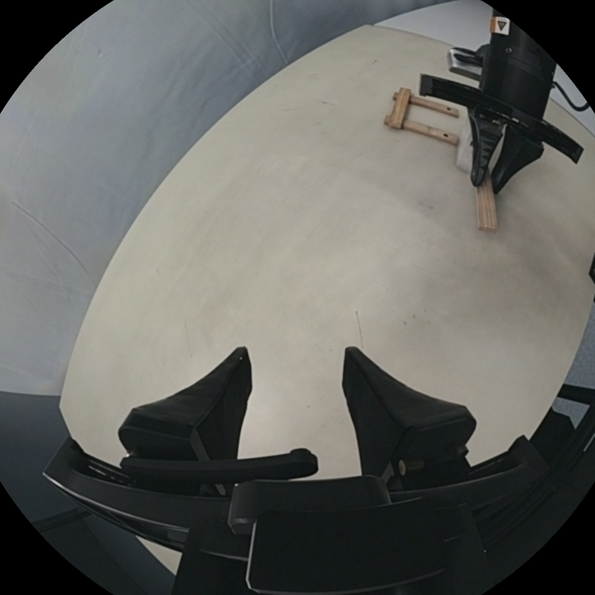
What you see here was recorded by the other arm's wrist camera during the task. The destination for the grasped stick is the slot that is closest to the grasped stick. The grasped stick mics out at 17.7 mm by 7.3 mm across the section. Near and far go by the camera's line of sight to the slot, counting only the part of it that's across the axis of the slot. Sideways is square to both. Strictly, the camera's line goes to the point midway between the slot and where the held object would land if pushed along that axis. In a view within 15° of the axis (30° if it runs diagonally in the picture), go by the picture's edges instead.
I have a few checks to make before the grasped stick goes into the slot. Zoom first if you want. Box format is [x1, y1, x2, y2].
[430, 120, 530, 220]
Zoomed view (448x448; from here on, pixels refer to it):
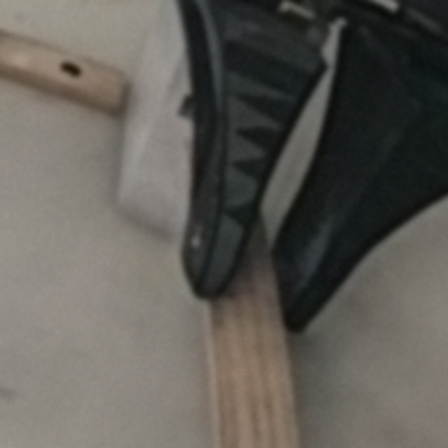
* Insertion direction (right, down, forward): [0.39, -0.92, 0.06]
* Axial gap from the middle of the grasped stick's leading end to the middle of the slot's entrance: 14 mm
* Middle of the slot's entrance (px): [213, 118]
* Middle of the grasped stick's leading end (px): [214, 153]
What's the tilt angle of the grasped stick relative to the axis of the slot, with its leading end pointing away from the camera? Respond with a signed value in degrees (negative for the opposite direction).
5
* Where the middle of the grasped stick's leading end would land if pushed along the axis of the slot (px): [215, 118]
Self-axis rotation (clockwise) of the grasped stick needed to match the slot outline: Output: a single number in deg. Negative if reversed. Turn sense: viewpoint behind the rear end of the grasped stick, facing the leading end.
14
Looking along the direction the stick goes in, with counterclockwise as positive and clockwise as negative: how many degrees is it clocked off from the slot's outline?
14°
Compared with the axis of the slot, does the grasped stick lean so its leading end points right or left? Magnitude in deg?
Left, 8°
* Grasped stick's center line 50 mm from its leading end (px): [238, 284]
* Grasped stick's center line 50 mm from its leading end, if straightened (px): [208, 292]
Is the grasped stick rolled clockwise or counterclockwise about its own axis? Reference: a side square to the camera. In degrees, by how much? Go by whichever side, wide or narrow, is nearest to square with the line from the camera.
Clockwise, 14°
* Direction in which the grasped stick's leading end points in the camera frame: [0.32, -0.92, 0.21]
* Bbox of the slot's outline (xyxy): [176, 93, 251, 142]
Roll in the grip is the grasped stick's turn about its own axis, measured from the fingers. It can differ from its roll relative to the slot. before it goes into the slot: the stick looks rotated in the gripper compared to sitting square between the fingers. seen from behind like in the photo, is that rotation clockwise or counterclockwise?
counterclockwise
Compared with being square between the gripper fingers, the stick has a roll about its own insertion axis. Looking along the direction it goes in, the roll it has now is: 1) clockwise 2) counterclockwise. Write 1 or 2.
2
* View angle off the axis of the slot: 40°
